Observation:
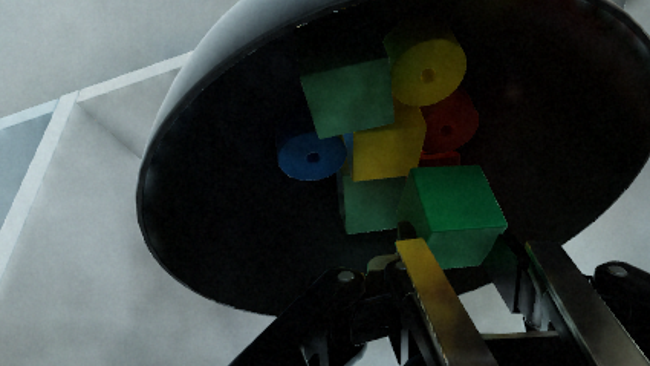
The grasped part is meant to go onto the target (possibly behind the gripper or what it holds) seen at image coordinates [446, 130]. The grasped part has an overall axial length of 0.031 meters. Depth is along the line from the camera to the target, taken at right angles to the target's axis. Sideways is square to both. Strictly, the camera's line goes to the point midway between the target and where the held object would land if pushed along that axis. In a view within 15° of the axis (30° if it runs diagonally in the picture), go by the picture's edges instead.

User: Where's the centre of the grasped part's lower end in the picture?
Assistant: (435, 189)
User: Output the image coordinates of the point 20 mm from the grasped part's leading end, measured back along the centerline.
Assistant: (449, 226)
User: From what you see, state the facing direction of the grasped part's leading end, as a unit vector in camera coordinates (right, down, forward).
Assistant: [-0.18, -0.77, 0.61]
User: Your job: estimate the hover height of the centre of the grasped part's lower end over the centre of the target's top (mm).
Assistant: 27
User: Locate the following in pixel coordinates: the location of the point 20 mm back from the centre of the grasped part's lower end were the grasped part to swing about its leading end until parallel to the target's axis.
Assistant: (449, 226)
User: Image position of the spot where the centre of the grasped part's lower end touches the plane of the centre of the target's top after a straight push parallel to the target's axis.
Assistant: (419, 146)
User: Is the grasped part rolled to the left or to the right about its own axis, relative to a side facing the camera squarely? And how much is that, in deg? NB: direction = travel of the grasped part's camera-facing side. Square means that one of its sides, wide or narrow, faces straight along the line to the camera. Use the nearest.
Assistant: 27.3 deg right
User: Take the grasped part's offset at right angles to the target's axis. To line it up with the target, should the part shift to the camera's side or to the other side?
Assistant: the camera's side
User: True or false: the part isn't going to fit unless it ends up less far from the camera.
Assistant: True
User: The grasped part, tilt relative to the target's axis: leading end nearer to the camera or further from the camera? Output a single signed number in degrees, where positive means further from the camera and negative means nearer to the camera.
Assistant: 1.0
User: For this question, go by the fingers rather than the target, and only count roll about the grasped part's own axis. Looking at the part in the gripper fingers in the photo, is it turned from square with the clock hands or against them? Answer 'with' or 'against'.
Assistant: with
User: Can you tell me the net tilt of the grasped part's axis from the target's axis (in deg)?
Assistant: 1.1
